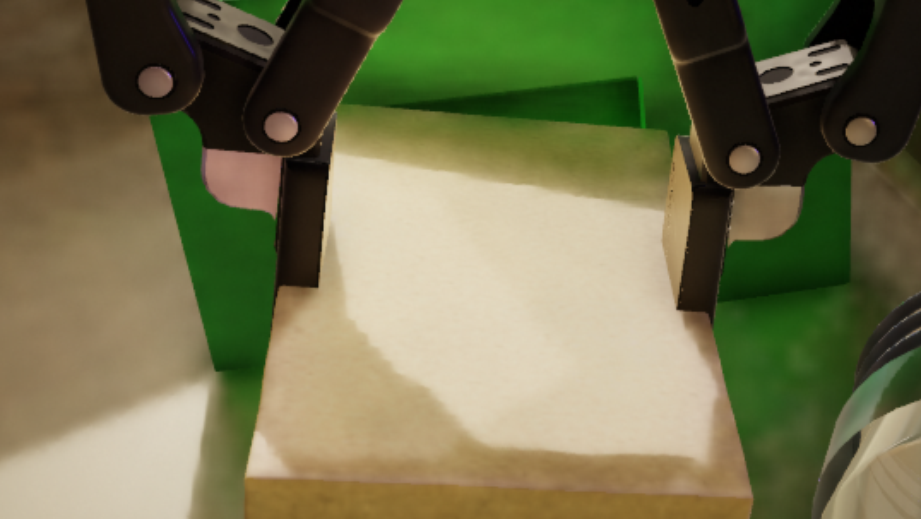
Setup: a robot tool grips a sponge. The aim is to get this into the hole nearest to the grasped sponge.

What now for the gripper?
Tilt the sponge's rear end 2 degrees right and 8 degrees to the far side, pivoting on its leading end. Turn it 12 degrees counterclockwise, as seen from its rear end. Move the sponge 3.2 mm left and 3.2 mm to the far side. Then push it straight in.

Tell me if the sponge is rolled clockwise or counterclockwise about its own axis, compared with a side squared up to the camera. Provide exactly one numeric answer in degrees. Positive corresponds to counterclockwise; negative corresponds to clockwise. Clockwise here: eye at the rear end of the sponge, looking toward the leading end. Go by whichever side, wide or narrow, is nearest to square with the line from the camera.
-6
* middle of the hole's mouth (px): (471, 151)
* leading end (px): (489, 168)
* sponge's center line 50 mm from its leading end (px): (491, 310)
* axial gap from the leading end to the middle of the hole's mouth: 10.3 mm
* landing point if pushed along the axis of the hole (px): (486, 137)
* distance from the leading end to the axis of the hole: 4.5 mm
